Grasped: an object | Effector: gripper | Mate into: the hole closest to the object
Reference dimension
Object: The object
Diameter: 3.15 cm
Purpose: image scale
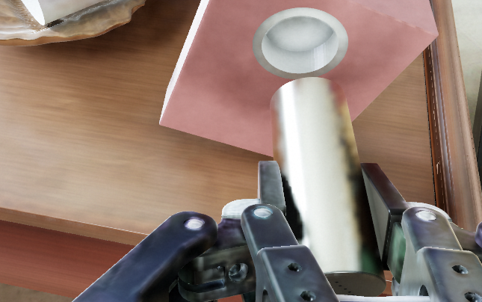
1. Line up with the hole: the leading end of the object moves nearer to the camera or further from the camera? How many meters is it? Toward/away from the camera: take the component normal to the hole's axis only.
Nearer, 0.0097 m
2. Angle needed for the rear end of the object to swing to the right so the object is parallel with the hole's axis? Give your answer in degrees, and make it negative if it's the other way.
-5
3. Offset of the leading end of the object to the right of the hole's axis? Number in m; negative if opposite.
+0.0030
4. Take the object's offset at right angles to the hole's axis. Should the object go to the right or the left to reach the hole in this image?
The left
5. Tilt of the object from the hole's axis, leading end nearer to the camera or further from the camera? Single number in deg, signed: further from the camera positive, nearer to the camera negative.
+1
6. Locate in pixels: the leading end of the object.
[307, 104]
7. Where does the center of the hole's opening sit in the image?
[299, 46]
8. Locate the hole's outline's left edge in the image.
[261, 48]
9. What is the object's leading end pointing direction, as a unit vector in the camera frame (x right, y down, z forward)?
[-0.01, -0.79, 0.62]
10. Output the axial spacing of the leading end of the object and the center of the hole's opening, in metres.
0.0246 m
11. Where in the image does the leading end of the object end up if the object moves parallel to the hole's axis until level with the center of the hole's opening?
[306, 62]
